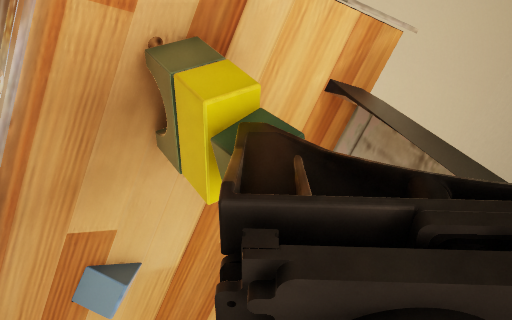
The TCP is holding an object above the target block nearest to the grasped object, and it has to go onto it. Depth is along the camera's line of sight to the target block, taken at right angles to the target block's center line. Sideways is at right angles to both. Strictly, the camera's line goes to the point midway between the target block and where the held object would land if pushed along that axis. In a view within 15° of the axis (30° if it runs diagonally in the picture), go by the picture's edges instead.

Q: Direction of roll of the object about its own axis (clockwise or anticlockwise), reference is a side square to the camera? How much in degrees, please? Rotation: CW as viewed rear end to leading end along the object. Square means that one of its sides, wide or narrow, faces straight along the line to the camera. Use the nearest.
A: Clockwise, 30°

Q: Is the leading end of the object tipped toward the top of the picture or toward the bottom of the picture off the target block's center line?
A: Down

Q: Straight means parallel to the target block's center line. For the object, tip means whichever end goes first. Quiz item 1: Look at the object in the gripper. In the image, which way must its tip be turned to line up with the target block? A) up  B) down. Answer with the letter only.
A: A

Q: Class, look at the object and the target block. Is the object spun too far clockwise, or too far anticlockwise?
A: anticlockwise

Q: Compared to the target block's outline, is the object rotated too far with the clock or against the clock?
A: against
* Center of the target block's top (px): [233, 149]
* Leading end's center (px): [240, 146]
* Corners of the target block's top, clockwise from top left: [203, 102], [262, 84], [257, 185], [208, 206]
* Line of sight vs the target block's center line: 49°
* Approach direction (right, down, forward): [-0.56, -0.55, 0.62]
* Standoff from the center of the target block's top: 2 mm
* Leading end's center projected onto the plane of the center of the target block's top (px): [238, 143]
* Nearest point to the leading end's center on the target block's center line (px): [236, 151]
